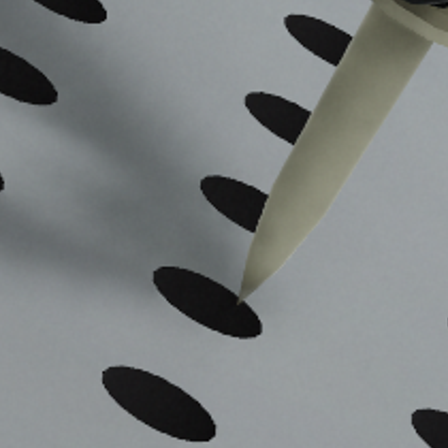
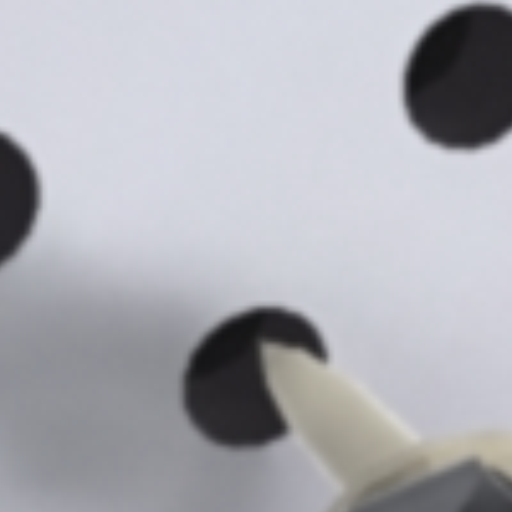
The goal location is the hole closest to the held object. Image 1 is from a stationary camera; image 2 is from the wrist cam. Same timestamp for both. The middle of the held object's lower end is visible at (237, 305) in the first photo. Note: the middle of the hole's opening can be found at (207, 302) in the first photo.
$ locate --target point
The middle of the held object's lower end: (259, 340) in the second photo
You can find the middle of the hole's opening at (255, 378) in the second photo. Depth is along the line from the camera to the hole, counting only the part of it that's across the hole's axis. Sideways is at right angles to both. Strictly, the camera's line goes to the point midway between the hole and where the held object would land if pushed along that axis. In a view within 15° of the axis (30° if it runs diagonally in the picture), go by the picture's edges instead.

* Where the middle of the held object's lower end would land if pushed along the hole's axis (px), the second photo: (257, 338)
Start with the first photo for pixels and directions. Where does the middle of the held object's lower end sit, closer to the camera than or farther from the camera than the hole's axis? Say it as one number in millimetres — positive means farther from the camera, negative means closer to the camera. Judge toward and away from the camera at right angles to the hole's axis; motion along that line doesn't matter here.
1.8
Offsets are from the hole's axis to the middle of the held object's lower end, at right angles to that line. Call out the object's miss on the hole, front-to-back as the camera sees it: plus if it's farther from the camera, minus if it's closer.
+1.8 mm
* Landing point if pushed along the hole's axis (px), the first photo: (235, 309)
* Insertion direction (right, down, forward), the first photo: [-0.46, 0.81, 0.37]
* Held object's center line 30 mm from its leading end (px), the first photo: (410, 9)
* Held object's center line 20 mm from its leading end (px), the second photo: (390, 477)
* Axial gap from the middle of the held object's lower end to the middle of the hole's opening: 0.4 mm
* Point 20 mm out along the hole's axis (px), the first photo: (320, 103)
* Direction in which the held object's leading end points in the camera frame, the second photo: [-0.47, -0.37, 0.80]
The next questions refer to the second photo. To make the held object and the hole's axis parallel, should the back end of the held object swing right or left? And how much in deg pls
Left, 1°
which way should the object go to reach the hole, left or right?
left
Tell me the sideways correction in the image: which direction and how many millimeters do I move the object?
Left, 1.8 mm
